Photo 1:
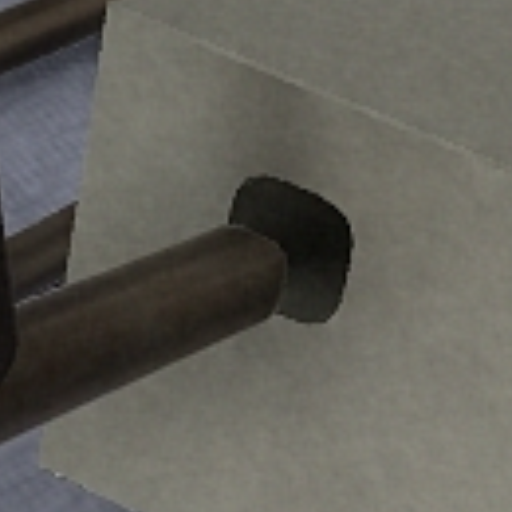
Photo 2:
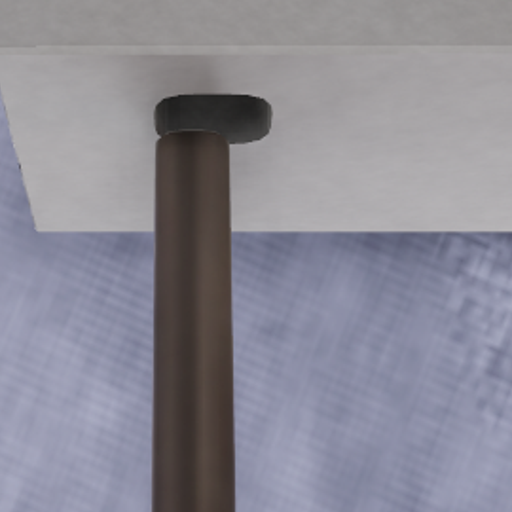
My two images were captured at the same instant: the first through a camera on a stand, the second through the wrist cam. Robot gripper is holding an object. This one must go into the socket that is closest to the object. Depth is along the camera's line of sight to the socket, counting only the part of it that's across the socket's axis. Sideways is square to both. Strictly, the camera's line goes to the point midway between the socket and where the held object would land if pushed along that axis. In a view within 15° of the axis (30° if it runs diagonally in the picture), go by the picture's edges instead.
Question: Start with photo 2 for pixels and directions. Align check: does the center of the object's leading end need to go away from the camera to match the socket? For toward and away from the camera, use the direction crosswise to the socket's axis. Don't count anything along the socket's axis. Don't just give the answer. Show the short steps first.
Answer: Photo 2: leading end at [192, 143], socket at [213, 119]
Photo 1: leading end at [250, 270], socket at [287, 250]
Let g be the gap along the axis, d the offset away from photo 2's camera, and s the offset to the right in photo 2
s ≈ -1.8 mm
In photo 2 it looks 2.0 mm out along the axis: 0.9 g + 0.43 d = 2.0
In photo 1 it looks 0.1 mm across the axis (down is positive): 0.7 d + 0.71 s = 0.1
Solving: g = 1.3 mm, d = 2.0 mm
=> no
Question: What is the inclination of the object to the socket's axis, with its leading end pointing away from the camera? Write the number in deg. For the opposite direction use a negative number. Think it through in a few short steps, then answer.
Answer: Leading end at [192, 143]
20 mm back along its center line: [192, 373]
If it were straight, that would be at [192, 378]
The difference has a component of 4.6 px toward the camera
At about 3.61 px/mm, that's 4.6 / 3.61 = 1.3 mm
Its rear end leans asin(1.3 / 20) = 4° that way, so its leading end points away from the camera
=> +4
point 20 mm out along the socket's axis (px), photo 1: [120, 336]
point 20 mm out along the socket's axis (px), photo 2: [214, 354]
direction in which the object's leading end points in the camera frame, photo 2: [0.00, -0.83, 0.55]
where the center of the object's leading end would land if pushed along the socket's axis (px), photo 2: [192, 129]
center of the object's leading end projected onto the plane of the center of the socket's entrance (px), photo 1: [261, 265]
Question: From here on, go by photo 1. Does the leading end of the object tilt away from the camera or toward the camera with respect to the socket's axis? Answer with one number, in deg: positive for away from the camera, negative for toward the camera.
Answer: +3
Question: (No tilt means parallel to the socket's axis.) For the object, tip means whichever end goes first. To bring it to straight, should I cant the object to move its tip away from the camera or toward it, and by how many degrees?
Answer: Tip toward the camera, 3°
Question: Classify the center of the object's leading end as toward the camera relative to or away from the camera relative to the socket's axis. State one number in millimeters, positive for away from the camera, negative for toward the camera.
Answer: +2.6
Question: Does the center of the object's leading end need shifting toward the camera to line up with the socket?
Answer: yes
